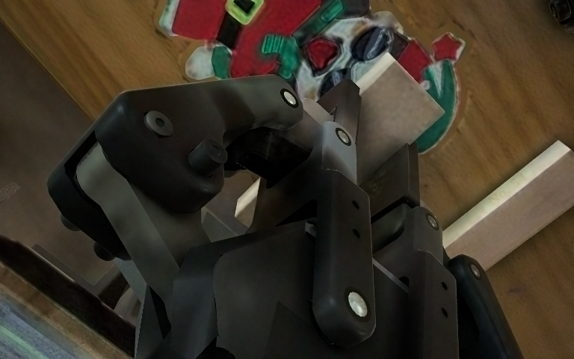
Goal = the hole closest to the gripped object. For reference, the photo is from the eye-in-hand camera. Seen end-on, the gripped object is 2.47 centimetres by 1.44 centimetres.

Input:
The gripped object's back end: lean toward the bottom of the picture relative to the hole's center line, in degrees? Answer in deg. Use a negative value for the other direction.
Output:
-0.9

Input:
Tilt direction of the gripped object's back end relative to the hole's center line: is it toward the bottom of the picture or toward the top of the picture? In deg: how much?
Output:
0.9° up

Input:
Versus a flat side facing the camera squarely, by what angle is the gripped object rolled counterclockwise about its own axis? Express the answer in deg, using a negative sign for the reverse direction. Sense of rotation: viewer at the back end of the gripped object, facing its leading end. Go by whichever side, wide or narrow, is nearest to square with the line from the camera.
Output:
18.5

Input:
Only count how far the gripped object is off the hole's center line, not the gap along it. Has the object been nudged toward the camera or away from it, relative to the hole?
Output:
Toward it

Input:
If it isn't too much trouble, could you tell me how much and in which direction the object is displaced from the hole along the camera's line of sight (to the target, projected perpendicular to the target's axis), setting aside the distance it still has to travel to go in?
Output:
4.8 mm toward the camera

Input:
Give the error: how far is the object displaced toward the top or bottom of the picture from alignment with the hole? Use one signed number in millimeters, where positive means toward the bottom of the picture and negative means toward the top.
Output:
+3.7 mm
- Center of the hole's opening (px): (230, 243)
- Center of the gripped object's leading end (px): (260, 229)
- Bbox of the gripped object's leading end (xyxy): [233, 199, 285, 259]
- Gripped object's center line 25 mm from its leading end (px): (308, 183)
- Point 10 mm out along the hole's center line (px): (247, 227)
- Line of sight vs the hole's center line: 63.9°
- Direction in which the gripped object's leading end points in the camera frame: [-0.69, 0.67, 0.28]
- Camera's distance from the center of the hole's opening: 21.8 cm
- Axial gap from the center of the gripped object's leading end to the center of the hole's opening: 15.5 mm
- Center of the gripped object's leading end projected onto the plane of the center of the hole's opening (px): (232, 254)
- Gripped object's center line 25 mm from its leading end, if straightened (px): (309, 184)
